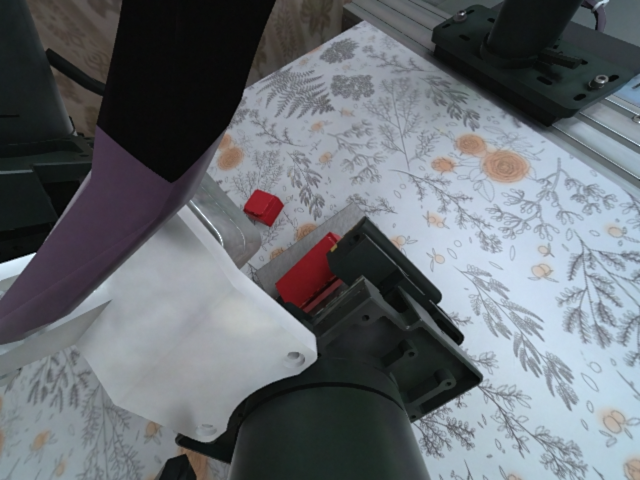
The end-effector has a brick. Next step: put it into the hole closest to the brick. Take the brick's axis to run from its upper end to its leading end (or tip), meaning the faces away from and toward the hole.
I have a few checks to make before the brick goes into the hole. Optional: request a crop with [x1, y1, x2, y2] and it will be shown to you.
[270, 200, 410, 340]
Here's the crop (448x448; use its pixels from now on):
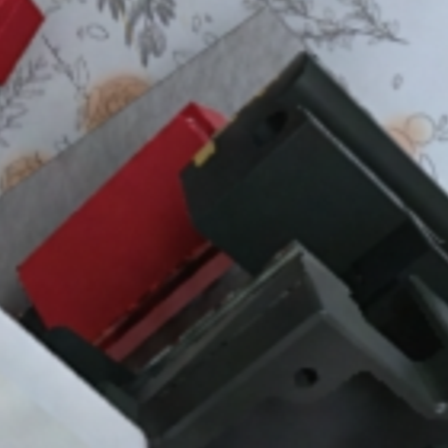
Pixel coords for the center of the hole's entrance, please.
(179, 241)
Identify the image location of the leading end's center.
(168, 238)
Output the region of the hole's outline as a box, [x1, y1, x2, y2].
[55, 130, 309, 362]
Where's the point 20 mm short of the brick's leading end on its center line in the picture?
(132, 238)
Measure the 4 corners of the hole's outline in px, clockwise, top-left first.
(55, 262), (237, 130), (309, 219), (114, 362)
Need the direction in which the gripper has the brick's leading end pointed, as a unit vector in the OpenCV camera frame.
[0.44, 0.14, 0.89]
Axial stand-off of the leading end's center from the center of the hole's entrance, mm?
Hard to tell at this size: about 6 to 26 mm. A closer look would help.
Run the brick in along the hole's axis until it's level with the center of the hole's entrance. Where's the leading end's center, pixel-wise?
(178, 248)
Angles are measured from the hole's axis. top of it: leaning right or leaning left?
left
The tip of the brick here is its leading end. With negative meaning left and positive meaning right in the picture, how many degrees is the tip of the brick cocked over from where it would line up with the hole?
14°
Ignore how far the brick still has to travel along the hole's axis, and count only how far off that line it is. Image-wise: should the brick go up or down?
Up
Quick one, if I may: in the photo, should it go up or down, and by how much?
Up, 2 mm
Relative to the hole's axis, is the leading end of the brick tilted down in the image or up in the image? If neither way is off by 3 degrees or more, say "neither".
Up
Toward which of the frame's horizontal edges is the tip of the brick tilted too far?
Toward the top edge
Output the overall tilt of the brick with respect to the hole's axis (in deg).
18 degrees
